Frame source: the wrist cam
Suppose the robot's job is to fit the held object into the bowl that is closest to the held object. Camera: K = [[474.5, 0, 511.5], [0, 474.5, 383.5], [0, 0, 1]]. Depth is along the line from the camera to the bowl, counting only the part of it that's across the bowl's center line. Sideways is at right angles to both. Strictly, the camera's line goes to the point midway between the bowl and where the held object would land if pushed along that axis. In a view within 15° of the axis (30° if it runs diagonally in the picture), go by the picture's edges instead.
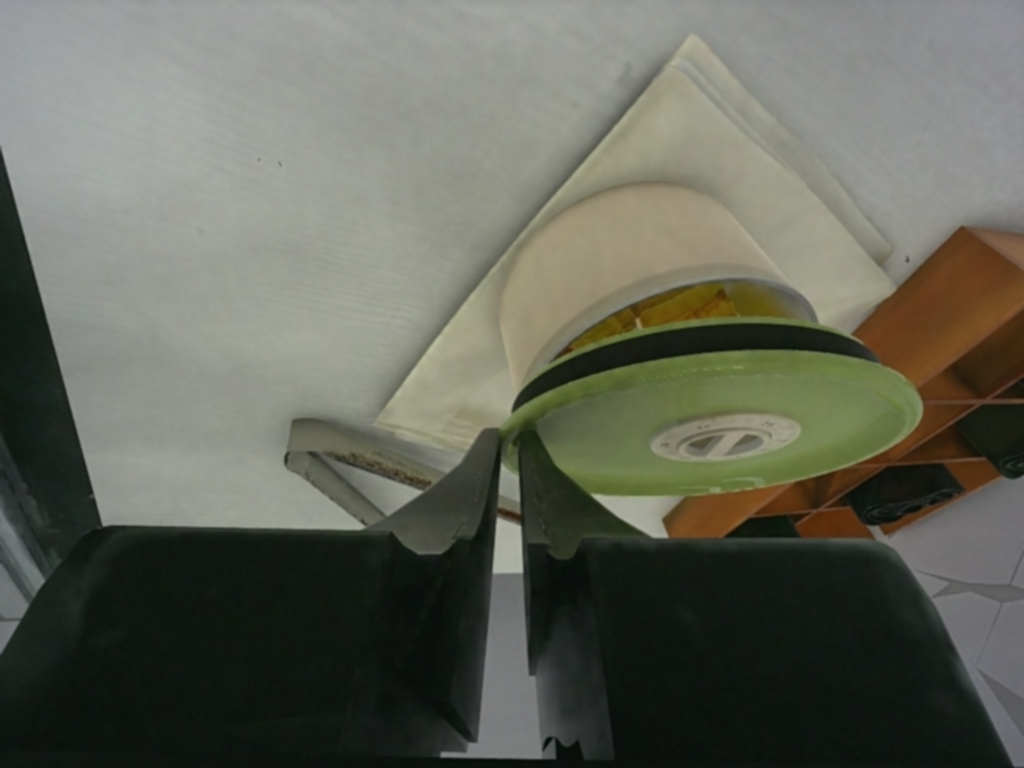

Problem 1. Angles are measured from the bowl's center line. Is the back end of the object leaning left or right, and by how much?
Left, 16°

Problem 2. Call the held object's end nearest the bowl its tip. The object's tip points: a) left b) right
b

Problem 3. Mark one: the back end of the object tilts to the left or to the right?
left

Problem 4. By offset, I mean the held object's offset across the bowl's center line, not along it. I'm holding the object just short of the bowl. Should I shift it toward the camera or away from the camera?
I should shift it away from the camera.

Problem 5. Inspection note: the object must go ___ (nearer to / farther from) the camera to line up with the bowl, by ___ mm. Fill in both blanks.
Farther from, 24.0 mm

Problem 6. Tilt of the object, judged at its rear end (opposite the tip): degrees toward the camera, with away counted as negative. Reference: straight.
-7°

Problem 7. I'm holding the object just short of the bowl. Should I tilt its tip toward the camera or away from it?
Away from the camera.

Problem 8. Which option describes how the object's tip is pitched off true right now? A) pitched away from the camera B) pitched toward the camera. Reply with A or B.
B
